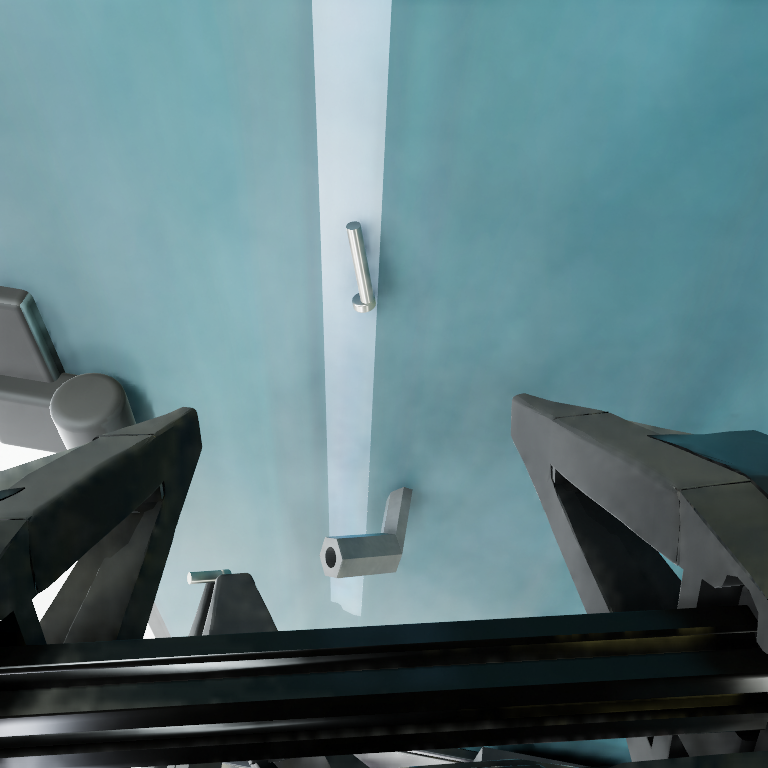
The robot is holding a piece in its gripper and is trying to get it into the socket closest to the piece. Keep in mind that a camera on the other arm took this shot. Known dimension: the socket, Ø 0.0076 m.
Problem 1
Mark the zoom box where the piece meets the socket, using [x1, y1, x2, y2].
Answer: [130, 440, 380, 690]
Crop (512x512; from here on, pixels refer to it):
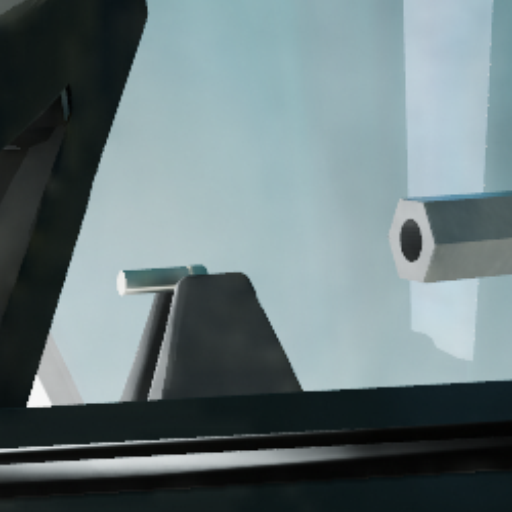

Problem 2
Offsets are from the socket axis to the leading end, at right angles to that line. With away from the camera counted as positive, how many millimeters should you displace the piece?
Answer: -8.9 mm

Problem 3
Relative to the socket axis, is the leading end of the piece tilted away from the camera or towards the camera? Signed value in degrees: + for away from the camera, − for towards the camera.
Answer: -2

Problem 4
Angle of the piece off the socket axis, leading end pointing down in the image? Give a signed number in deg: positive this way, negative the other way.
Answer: +1

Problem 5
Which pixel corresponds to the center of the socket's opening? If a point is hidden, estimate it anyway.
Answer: [410, 240]

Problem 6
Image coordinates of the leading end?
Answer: [203, 284]

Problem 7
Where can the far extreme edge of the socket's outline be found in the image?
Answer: [399, 241]

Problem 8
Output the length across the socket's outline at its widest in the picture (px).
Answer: 44

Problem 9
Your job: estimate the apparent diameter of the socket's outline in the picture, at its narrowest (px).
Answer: 22

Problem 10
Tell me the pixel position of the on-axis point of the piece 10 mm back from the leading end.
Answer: [146, 289]

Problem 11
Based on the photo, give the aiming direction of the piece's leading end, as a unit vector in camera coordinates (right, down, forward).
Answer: [0.83, 0.07, 0.55]

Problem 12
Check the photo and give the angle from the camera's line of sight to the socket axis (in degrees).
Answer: 59

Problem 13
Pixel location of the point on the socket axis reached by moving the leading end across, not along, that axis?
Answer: [224, 256]

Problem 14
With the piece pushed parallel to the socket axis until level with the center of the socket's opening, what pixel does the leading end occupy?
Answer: [387, 267]
